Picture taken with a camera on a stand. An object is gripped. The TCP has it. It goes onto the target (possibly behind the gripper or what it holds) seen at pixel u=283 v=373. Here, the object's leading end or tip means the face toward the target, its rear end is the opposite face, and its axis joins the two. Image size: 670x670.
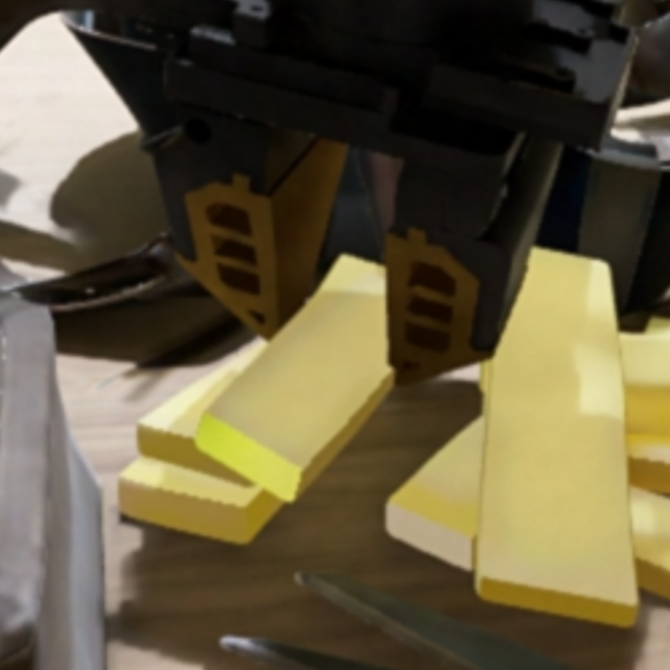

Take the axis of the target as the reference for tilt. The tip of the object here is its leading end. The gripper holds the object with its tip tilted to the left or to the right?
The tip is tilted to the left.
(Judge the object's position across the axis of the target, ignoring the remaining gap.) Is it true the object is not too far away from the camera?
Yes
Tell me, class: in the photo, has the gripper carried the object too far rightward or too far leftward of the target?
It has carried it too far rightward.
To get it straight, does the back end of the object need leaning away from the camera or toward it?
Away from the camera
